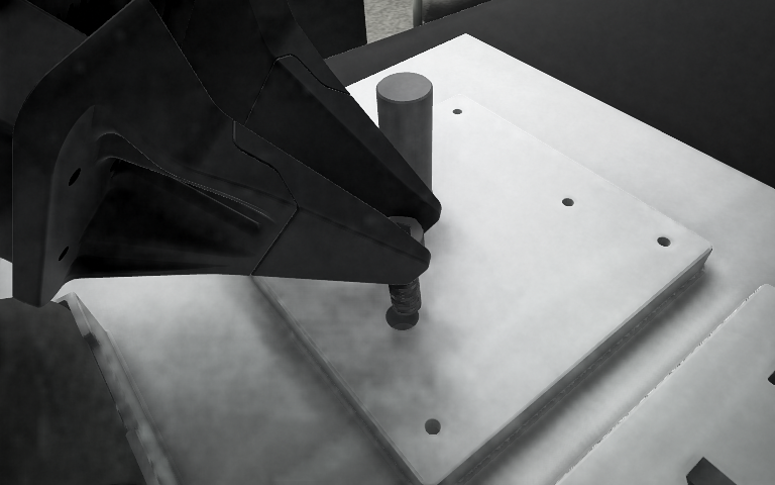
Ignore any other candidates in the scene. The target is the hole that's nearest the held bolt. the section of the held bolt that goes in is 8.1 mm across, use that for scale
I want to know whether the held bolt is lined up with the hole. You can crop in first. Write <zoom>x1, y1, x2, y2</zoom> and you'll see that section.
<zoom>340, 260, 450, 370</zoom>
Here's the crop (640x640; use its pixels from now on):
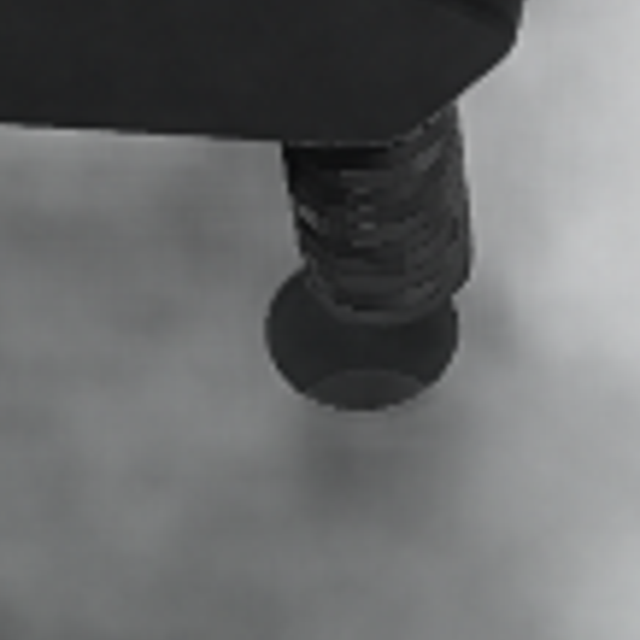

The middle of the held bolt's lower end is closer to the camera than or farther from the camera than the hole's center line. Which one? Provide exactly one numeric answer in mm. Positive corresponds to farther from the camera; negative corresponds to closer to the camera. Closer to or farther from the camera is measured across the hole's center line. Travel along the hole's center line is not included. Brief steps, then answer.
Bottom at x=388, y=260, hole at x=362, y=327
Gap along the axis ≈ 0.9 mm
Pushed straight in, it lands at x=389, y=271
Its miss has a component of 54.3 px farther from the camera
Scale that way ≈ 17.46 px/mm
Offset = 54.3 / 17.46 = 3.1 mm
Answer: 3.1
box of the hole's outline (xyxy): [267, 250, 456, 407]
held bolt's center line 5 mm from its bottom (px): x=379, y=196
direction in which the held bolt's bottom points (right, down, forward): [0.11, 0.68, 0.73]
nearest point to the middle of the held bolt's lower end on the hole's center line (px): x=361, y=316
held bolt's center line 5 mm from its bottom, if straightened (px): x=385, y=196
